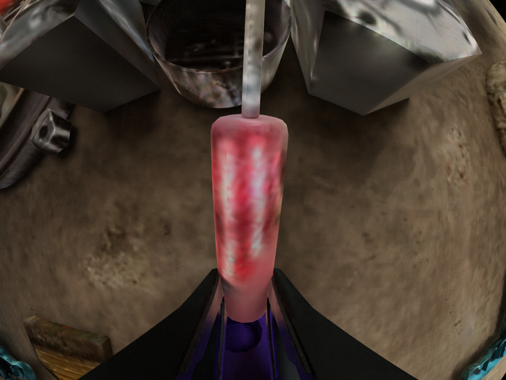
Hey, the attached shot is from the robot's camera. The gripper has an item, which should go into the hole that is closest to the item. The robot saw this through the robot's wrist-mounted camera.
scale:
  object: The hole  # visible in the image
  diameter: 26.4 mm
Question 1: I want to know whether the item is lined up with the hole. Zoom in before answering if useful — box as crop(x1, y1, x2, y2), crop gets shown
crop(120, 150, 350, 380)
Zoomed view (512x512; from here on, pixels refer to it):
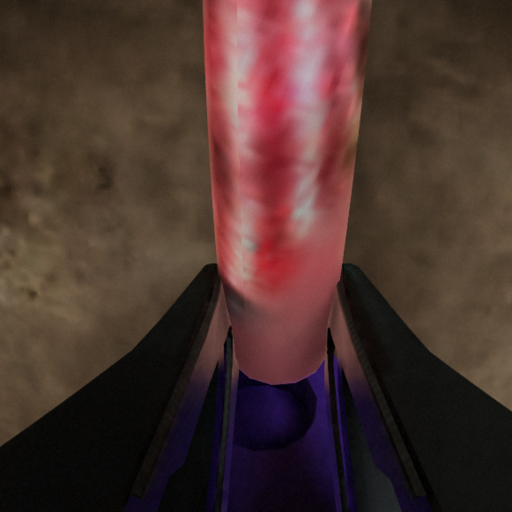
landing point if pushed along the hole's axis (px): [275, 395]
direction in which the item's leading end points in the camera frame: [-0.04, 0.89, 0.46]
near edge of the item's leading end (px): [276, 388]
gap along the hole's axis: 21 mm
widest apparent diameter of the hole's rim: 111 px
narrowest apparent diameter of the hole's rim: 90 px
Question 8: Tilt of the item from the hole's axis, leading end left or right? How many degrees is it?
1.0° right
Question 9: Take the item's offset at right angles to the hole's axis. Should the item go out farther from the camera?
No
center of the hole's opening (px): [261, 403]
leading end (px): [277, 348]
